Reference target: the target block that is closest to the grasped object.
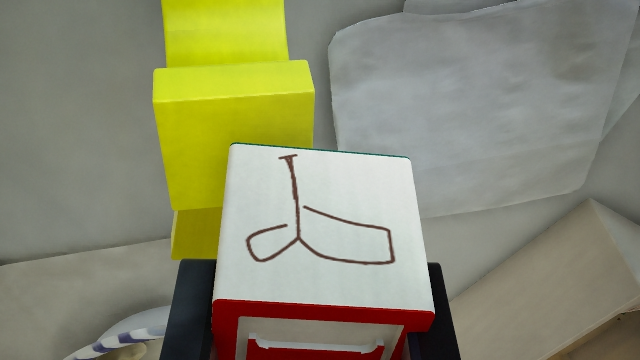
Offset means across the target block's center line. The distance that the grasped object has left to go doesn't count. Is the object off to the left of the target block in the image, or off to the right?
It's off to the right.

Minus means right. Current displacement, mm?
-12 mm

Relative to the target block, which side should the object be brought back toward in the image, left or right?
Left

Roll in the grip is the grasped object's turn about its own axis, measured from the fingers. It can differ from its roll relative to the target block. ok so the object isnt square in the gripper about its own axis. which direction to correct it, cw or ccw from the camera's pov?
ccw

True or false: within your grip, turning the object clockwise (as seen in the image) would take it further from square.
True

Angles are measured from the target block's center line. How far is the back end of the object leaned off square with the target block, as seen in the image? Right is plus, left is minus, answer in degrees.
-7.6°

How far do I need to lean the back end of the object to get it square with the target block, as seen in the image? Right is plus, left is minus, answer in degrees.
7.6°

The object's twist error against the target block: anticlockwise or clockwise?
The twist error is clockwise.

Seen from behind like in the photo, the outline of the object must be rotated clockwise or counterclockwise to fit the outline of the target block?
counterclockwise
